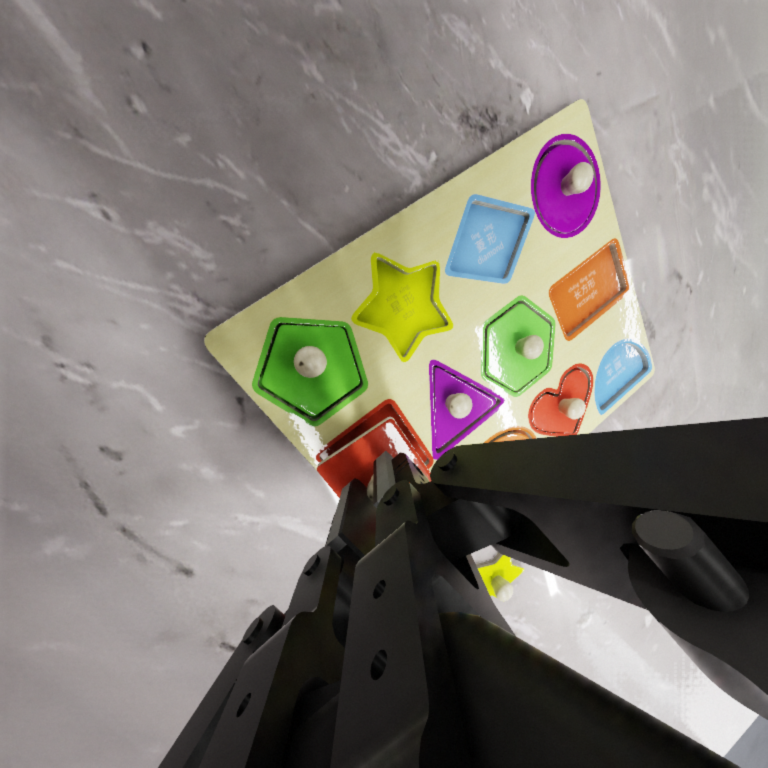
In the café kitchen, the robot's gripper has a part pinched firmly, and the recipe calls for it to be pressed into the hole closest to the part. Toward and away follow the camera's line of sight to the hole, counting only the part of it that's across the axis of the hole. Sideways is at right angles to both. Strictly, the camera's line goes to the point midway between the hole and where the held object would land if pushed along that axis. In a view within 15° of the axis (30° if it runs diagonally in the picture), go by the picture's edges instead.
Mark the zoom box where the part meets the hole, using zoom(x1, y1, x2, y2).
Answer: zoom(250, 350, 490, 590)
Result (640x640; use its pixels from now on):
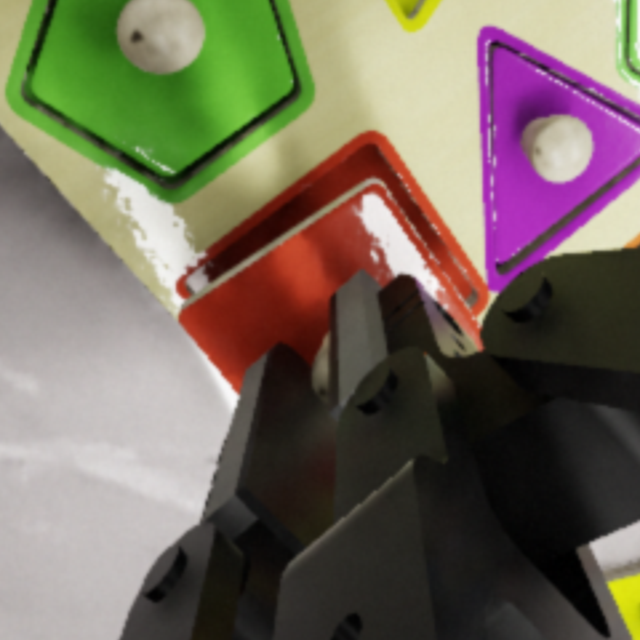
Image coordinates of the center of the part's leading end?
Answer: [341, 327]
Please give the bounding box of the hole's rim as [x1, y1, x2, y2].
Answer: [178, 136, 484, 439]
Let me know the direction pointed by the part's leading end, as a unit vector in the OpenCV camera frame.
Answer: [-0.11, -0.19, 0.98]
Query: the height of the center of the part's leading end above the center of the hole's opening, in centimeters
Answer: 1.10 cm
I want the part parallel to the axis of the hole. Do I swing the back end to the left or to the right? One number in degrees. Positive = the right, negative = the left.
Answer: 10
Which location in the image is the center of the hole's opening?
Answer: [342, 292]
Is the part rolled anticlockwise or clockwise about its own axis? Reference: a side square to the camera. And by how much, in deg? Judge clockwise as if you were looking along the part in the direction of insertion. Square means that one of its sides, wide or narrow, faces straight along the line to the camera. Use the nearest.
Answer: Anticlockwise, 25°
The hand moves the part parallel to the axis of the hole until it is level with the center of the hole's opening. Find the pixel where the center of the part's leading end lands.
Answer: [326, 299]
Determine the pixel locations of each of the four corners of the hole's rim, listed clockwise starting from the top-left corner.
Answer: [178, 283], [373, 136], [484, 299], [313, 439]
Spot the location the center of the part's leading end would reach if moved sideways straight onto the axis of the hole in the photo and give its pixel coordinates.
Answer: [358, 319]
